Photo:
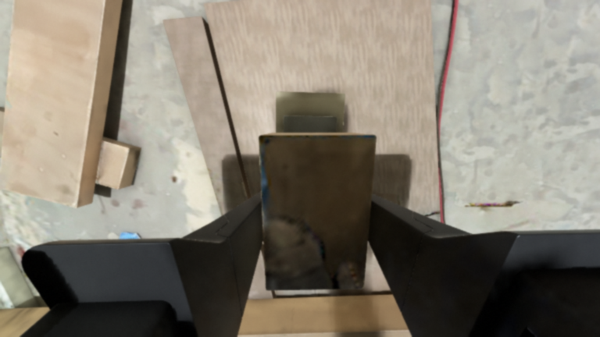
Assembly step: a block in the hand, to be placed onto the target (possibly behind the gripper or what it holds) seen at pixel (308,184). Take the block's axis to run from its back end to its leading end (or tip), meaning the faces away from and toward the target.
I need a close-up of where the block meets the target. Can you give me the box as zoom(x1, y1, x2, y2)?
zoom(180, 0, 430, 250)
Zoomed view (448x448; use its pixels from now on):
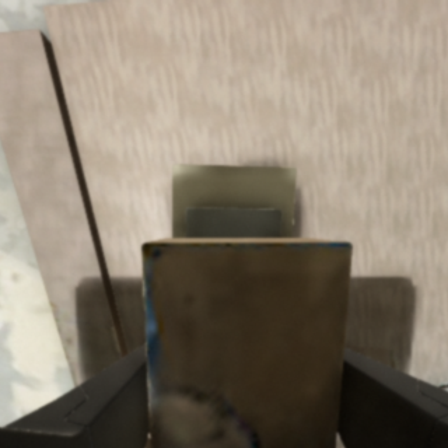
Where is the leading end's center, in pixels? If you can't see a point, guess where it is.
[234, 346]
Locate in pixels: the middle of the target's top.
[230, 330]
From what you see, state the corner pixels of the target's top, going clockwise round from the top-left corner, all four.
[184, 205], [283, 208], [269, 438], [183, 437]
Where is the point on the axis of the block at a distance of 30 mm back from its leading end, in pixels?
[242, 382]
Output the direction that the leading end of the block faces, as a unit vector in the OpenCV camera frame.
[-0.02, -0.21, 0.98]
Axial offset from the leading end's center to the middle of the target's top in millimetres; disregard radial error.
31.7 mm
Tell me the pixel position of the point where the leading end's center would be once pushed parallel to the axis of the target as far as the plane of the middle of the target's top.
[229, 324]
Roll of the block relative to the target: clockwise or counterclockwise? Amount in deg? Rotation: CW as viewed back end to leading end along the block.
counterclockwise, 1°
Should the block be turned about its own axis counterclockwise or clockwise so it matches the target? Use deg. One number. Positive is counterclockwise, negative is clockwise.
-1
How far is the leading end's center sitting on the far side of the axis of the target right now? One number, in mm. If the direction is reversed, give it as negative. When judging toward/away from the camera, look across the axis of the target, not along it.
-3.0
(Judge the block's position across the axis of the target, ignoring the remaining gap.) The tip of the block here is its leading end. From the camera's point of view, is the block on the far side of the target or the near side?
The near side
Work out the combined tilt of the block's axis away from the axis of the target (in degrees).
1°
